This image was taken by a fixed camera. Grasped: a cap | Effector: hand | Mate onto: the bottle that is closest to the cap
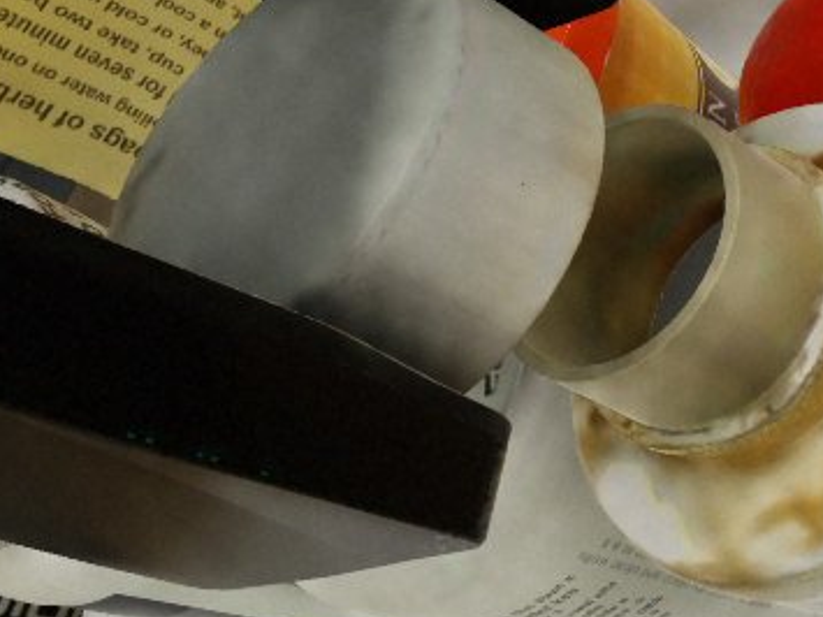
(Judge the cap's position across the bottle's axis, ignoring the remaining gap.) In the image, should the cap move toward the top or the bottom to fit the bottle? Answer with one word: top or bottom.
top
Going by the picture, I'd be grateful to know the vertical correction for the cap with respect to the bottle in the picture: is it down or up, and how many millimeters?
Up, 5 mm
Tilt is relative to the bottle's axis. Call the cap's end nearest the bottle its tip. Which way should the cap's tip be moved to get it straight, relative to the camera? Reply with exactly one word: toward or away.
away
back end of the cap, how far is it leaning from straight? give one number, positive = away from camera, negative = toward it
+5°
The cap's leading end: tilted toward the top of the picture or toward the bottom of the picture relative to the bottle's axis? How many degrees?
Down, 2 degrees
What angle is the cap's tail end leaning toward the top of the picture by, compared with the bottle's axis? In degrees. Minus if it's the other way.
2
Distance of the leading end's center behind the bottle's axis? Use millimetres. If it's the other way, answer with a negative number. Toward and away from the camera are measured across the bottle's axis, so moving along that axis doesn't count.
-3
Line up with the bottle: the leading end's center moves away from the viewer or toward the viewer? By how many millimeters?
Away, 3 mm
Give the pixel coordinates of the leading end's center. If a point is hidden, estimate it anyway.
(434, 231)
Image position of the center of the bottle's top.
(611, 236)
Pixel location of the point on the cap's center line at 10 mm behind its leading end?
(288, 153)
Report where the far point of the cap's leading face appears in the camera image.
(332, 174)
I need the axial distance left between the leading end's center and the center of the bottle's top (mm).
15 mm
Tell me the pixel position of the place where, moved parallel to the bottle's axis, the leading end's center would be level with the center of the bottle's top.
(600, 313)
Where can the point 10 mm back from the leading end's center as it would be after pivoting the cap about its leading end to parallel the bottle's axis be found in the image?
(292, 162)
